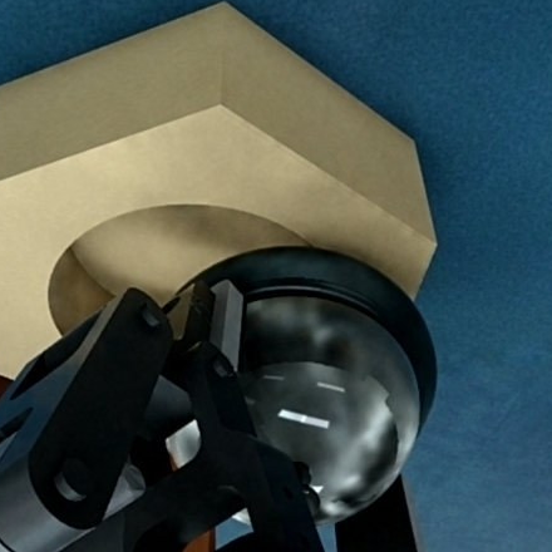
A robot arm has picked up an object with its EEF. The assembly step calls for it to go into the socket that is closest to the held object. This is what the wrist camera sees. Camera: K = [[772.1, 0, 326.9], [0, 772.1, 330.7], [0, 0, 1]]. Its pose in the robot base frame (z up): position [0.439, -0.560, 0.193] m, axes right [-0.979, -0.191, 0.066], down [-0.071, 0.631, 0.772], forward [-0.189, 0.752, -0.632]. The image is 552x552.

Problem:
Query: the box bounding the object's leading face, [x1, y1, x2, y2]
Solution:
[143, 244, 435, 493]
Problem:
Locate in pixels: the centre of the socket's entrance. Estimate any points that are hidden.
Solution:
[199, 313]
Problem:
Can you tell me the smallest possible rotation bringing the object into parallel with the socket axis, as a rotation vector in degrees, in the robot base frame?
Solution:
[-22, -4, 0]
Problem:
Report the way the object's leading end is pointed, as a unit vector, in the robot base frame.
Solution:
[-0.06, 0.37, -0.93]
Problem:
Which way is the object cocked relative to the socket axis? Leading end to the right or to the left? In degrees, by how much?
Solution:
Right, 1°
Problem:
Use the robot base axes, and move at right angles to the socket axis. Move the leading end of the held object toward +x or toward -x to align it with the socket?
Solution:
+x
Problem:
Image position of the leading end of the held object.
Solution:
[290, 380]
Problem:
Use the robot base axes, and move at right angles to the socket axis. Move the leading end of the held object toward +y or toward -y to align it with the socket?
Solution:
-y
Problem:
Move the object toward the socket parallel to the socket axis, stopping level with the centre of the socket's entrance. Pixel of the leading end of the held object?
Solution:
[288, 324]
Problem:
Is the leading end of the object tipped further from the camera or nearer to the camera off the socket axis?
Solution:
Further
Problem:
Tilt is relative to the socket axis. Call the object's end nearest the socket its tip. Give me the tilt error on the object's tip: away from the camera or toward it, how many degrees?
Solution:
Away from the camera, 22°
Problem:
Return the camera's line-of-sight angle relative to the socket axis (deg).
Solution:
49°
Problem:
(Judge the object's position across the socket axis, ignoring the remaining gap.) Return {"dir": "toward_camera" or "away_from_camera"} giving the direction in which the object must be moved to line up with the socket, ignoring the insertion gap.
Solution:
{"dir": "toward_camera"}
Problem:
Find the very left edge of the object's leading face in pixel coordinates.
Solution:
[141, 379]
